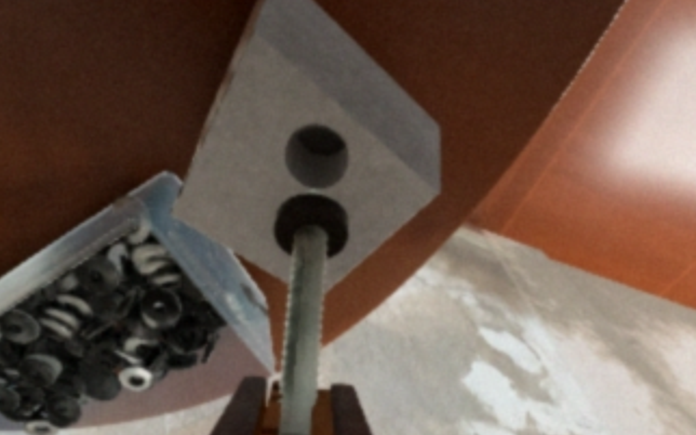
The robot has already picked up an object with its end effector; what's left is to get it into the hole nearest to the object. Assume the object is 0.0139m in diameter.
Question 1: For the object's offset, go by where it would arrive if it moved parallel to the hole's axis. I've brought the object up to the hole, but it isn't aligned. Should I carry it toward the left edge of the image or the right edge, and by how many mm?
The left edge, 1.4 mm
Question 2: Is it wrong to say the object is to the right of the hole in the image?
No
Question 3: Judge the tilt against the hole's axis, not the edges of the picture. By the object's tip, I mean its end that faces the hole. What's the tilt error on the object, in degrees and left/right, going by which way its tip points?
5° left
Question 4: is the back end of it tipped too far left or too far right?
right
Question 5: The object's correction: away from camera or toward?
Away from the camera.
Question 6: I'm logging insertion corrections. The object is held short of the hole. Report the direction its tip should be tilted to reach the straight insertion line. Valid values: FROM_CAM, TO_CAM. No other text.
FROM_CAM
